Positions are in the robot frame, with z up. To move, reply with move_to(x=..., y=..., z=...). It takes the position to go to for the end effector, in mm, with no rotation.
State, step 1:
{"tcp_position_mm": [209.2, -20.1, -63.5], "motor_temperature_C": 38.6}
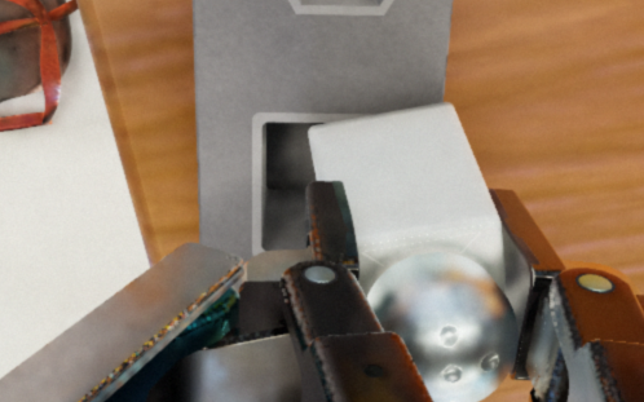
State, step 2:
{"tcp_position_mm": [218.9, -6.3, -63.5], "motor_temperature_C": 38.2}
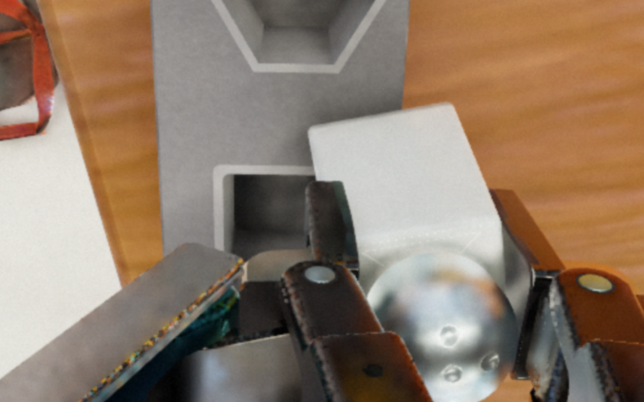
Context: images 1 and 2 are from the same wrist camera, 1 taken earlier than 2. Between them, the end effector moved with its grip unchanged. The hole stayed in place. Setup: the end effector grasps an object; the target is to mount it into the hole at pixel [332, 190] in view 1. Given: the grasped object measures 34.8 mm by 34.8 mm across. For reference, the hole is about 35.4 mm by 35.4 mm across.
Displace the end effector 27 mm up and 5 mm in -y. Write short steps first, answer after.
Now at [218.9, -6.3, -63.5]
Move by [0.0, -5.0, 27.0]
x: 218.9 + 0.0 = 218.9
y: -6.3 - 5.0 = -11.3
z: -63.5 + 27.0 = -36.5
=> move_to(x=218.9, y=-11.3, z=-36.5)

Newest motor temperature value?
38.2 C

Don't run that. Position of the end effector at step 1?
[209.2, -20.1, -63.5]
